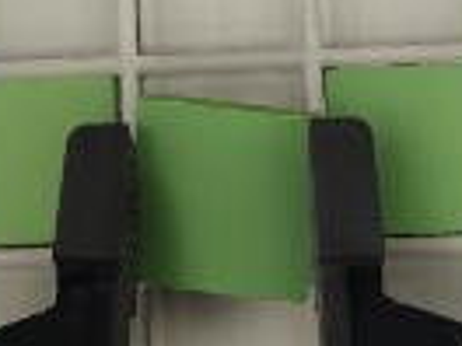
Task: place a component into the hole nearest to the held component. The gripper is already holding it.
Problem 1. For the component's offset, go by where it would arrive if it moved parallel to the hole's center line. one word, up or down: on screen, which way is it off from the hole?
down
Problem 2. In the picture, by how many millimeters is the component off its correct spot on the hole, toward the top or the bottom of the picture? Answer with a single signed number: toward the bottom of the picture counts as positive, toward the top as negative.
+3 mm
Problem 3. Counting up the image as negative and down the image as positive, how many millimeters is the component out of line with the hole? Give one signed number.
+3 mm
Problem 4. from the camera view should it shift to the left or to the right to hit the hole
to the left
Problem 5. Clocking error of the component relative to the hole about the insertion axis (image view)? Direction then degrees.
CW 9 deg
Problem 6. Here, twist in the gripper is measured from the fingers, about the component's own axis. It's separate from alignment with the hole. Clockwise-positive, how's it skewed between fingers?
+9°
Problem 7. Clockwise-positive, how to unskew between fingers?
-9°
